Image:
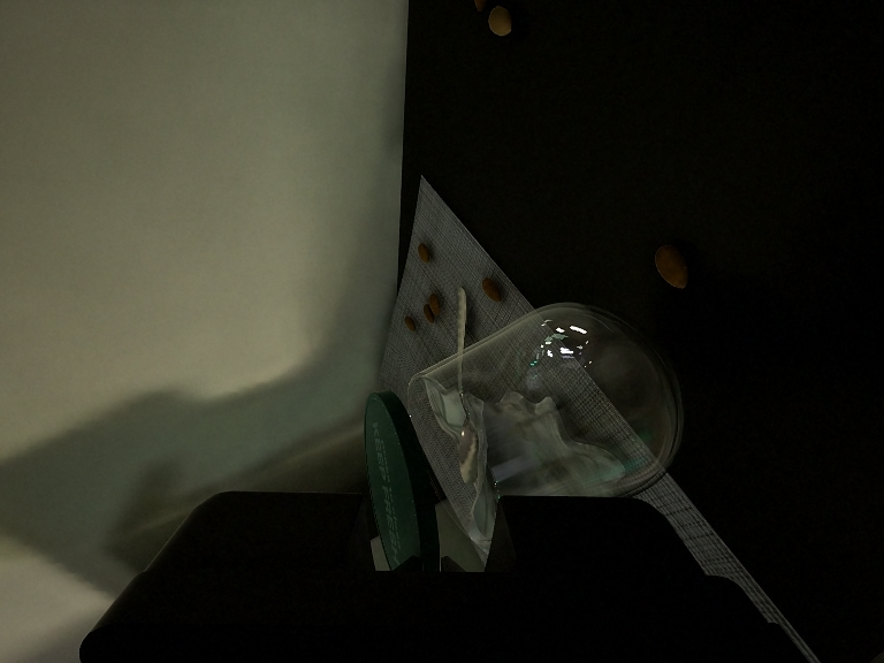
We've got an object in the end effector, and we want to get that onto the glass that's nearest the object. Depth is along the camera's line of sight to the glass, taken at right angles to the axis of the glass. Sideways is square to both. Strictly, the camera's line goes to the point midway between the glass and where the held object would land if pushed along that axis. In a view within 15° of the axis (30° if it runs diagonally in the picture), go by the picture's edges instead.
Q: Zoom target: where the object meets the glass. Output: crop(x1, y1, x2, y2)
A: crop(290, 320, 620, 650)
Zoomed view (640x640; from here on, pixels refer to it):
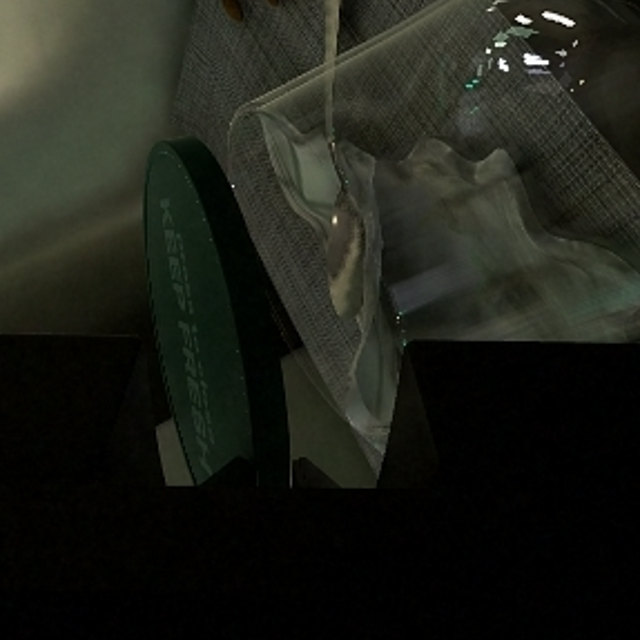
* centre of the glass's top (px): (302, 267)
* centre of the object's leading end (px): (215, 323)
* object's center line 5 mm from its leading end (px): (194, 329)
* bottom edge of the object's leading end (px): (262, 542)
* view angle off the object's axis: 77°
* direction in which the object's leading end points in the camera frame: [0.92, -0.11, 0.39]
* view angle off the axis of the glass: 70°
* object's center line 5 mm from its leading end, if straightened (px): (196, 333)
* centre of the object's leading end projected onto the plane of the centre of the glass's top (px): (266, 298)
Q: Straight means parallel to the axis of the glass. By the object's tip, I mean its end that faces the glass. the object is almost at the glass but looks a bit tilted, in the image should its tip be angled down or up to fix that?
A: its tip should be angled up.
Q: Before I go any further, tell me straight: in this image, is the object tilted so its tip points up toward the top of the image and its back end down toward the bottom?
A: No
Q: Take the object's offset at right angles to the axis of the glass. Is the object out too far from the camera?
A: Yes
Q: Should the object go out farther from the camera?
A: No
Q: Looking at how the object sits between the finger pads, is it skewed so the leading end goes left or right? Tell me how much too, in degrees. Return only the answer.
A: right, 67°
